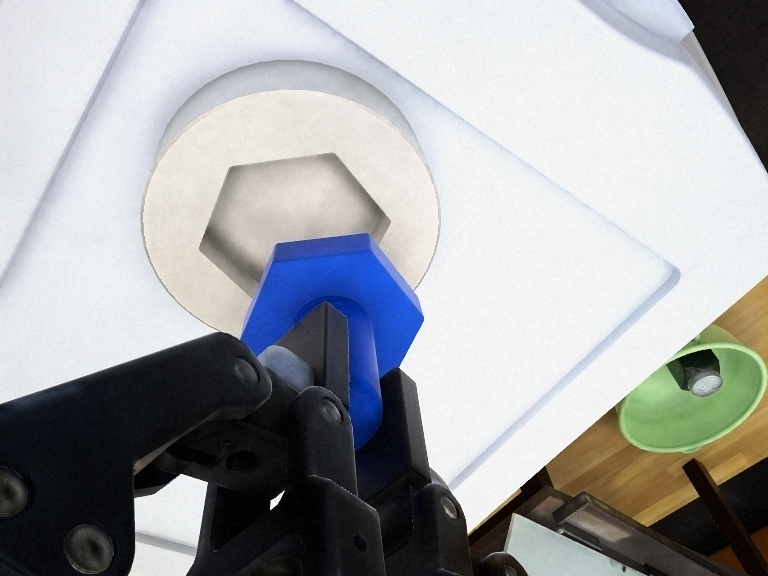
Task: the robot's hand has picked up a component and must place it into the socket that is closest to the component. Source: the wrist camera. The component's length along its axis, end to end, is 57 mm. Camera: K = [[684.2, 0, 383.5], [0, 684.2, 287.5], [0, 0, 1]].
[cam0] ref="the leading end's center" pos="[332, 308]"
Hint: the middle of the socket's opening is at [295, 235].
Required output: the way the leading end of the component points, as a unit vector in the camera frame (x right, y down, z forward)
[-0.08, -0.43, 0.90]
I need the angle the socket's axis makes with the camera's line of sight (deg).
32
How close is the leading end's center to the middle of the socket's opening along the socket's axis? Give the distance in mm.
16 mm
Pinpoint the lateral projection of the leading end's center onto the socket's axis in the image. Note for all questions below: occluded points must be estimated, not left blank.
[297, 266]
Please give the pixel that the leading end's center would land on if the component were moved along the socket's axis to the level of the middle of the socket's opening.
[328, 276]
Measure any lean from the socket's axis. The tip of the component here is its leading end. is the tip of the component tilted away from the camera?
yes
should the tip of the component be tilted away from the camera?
no
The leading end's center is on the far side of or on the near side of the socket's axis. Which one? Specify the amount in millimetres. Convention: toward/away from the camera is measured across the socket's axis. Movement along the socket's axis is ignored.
16 mm to the far side
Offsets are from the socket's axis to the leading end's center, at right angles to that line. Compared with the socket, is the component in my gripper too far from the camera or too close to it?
It's too far from the camera.
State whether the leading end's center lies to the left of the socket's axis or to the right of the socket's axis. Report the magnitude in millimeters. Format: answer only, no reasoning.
9 mm right
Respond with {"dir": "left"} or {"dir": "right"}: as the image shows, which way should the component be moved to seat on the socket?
{"dir": "left"}
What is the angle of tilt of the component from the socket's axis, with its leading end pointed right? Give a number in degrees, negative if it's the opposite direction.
3
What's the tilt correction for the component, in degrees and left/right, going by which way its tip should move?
3° left
